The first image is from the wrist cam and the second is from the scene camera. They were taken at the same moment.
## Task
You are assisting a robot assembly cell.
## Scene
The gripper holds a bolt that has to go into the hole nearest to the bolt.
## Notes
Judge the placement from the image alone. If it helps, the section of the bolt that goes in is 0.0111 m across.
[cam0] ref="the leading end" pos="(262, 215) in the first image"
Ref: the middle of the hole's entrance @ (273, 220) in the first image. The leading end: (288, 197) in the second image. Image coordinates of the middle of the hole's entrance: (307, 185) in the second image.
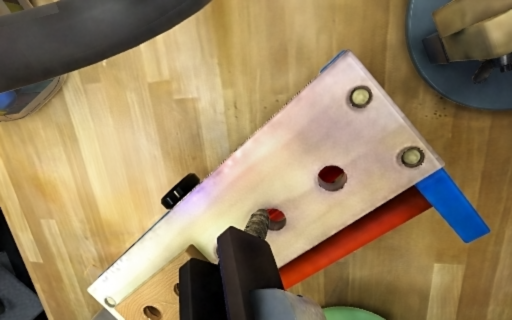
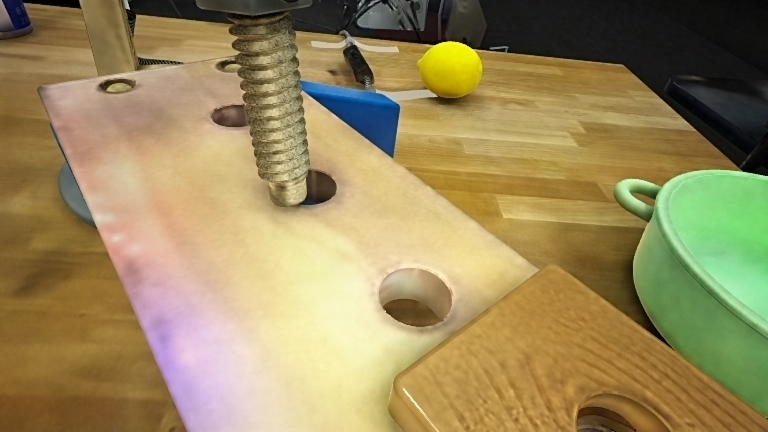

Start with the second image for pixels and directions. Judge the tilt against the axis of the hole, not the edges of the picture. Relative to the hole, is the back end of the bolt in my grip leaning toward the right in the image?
No

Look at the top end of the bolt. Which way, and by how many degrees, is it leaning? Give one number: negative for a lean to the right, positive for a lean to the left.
+4°

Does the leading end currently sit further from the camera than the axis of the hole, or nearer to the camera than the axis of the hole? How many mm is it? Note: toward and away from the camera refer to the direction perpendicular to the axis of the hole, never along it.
nearer, 5 mm

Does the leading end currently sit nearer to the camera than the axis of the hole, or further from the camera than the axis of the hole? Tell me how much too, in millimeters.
nearer, 5 mm

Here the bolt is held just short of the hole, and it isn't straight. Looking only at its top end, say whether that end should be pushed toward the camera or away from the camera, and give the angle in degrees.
Toward the camera, 2°
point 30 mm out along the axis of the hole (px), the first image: (263, 254)
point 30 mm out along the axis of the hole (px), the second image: (304, 65)
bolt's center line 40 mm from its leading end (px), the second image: (259, 10)
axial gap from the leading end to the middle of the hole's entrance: 1 mm
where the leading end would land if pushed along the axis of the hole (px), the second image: (289, 200)
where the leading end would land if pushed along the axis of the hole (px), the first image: (262, 214)

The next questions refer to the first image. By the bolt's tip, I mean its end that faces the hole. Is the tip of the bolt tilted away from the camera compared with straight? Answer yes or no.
yes
